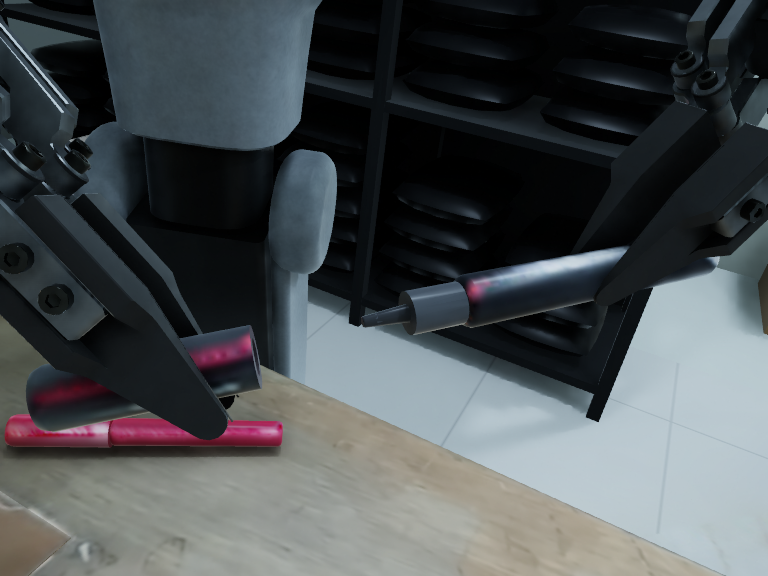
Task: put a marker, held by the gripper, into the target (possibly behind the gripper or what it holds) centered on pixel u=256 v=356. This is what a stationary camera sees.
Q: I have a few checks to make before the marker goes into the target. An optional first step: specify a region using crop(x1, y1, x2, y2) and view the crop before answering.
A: crop(240, 150, 560, 470)
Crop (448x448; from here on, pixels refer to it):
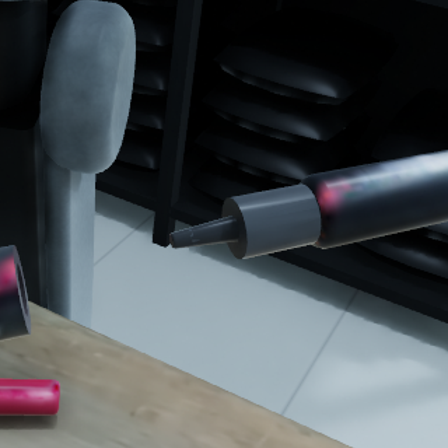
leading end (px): (171, 241)
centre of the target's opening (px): (22, 289)
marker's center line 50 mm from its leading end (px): (406, 193)
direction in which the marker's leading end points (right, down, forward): [-0.93, 0.17, -0.33]
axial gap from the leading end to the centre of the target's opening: 27 mm
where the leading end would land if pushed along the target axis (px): (21, 270)
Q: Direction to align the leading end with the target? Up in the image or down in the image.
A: down
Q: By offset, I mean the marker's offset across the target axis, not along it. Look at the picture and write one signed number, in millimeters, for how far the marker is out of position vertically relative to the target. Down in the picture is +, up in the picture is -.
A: -3 mm
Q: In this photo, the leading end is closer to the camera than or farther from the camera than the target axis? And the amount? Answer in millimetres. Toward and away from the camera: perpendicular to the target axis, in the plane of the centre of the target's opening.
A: Hard to tell from this view: probably between 4 mm closer and 8 mm farther. A closer look or another angle would help.
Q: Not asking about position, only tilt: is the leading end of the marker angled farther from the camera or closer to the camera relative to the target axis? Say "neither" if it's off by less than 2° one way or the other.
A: closer
